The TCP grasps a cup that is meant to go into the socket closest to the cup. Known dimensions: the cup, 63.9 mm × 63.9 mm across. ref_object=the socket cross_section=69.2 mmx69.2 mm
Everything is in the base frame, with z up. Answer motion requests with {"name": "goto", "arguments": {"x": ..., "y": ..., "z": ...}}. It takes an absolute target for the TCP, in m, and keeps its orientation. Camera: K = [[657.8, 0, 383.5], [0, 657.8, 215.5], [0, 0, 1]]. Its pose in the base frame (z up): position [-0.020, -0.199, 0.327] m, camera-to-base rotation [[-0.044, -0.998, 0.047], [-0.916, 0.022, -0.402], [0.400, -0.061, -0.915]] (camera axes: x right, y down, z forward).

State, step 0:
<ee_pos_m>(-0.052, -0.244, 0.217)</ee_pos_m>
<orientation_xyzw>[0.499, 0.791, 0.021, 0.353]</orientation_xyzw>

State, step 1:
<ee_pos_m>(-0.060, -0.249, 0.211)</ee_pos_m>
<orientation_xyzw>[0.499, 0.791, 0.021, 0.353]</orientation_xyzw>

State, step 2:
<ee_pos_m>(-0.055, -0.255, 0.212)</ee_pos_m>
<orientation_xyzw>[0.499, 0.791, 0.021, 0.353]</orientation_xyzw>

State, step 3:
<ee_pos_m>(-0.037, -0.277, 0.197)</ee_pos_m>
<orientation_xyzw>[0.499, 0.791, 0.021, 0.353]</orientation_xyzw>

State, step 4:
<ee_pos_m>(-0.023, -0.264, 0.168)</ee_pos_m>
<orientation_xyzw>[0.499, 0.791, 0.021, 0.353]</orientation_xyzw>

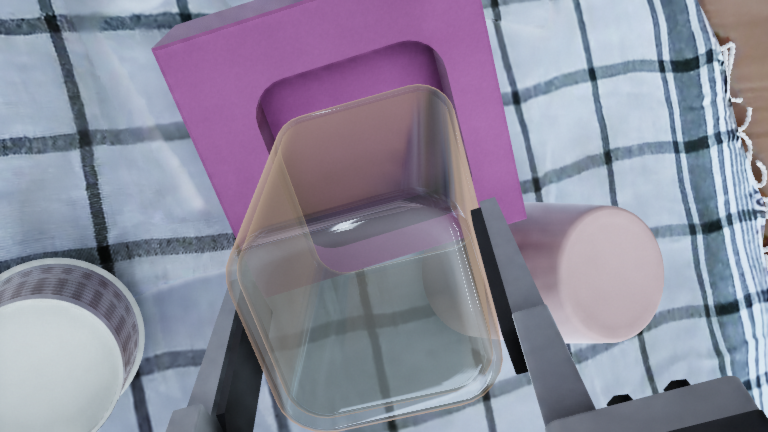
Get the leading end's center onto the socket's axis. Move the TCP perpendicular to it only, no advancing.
{"name": "goto", "arguments": {"x": -0.015, "y": -0.260, "z": 0.171}}
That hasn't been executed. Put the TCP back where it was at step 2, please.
{"name": "goto", "arguments": {"x": -0.055, "y": -0.255, "z": 0.212}}
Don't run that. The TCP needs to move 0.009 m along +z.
{"name": "goto", "arguments": {"x": -0.023, "y": -0.264, "z": 0.177}}
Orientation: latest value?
[0.499, 0.791, 0.021, 0.353]
